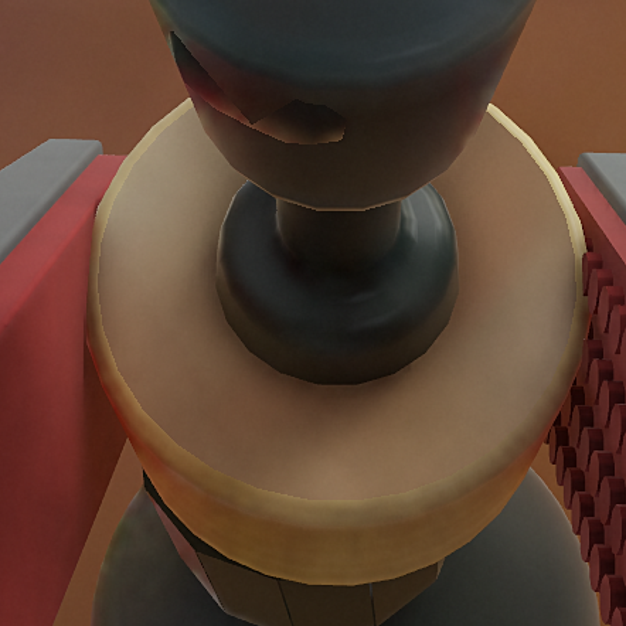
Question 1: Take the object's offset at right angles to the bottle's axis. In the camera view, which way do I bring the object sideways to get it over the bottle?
To the left

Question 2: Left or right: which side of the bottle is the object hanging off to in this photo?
right

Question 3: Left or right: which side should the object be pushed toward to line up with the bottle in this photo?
left

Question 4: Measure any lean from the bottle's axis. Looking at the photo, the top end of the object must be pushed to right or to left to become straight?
left

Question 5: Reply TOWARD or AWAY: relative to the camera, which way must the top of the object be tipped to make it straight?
AWAY

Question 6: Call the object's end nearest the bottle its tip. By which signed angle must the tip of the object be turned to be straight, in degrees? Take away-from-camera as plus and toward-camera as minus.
-8°

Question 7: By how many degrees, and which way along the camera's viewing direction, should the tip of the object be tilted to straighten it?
8° toward the camera
